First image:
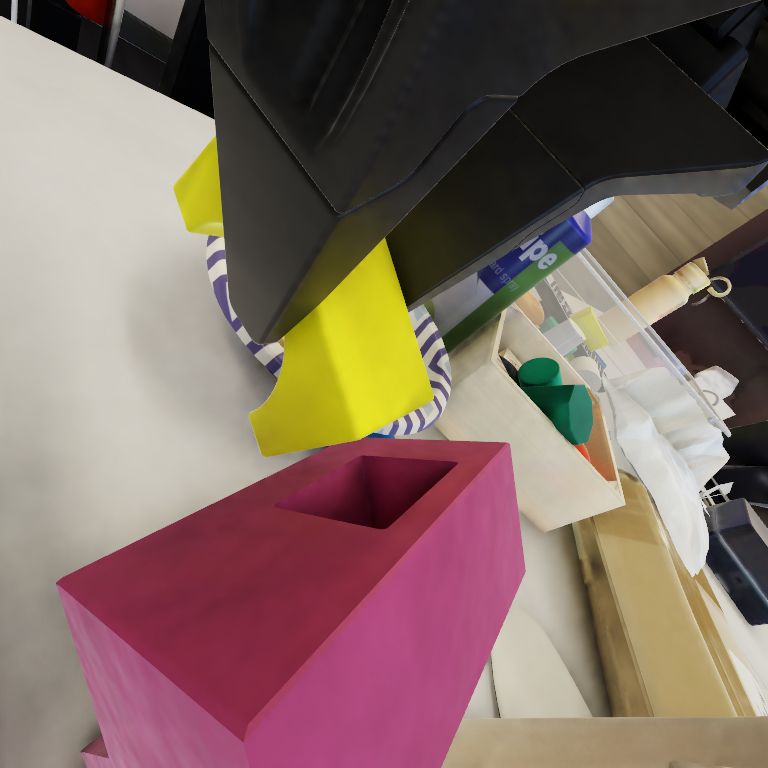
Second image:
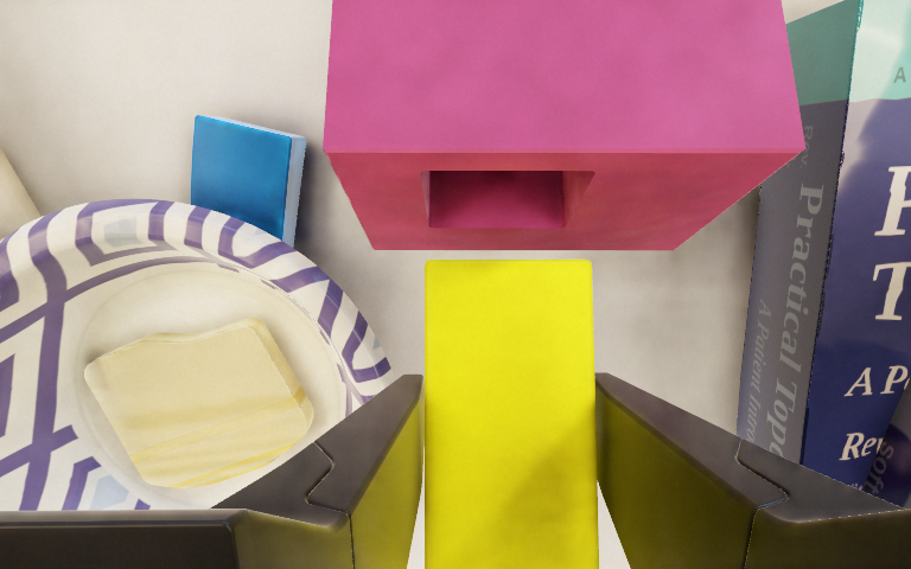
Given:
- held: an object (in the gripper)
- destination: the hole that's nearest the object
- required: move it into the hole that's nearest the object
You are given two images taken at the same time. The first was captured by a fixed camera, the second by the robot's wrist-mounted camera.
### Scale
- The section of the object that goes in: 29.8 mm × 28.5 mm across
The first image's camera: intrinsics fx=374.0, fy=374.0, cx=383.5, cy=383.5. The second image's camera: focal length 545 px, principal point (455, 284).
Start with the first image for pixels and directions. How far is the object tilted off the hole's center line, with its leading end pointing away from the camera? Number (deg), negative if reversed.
-6
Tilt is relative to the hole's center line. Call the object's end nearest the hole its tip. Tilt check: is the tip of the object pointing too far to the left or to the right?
right
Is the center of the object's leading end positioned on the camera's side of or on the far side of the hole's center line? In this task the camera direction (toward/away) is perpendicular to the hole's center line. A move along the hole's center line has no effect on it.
Far side
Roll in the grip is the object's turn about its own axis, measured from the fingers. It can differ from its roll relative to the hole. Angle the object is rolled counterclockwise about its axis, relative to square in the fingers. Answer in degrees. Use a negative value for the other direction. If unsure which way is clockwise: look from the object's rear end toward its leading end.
1
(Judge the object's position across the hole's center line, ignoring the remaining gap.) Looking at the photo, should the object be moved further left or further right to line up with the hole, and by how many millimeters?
Further right, 2 mm
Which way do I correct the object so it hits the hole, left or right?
right
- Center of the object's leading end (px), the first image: (352, 428)
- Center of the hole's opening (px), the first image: (369, 483)
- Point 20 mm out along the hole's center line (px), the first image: (354, 396)
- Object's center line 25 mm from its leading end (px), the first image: (318, 320)
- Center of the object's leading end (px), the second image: (503, 266)
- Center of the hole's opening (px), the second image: (501, 203)
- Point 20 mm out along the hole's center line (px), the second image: (503, 299)
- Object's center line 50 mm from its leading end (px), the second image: (505, 522)
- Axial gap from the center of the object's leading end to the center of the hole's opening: 13 mm
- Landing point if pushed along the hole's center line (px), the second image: (502, 206)
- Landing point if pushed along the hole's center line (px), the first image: (362, 482)
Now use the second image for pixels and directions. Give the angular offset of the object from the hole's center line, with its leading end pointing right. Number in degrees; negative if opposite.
1
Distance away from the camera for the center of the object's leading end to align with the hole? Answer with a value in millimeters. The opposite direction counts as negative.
-2
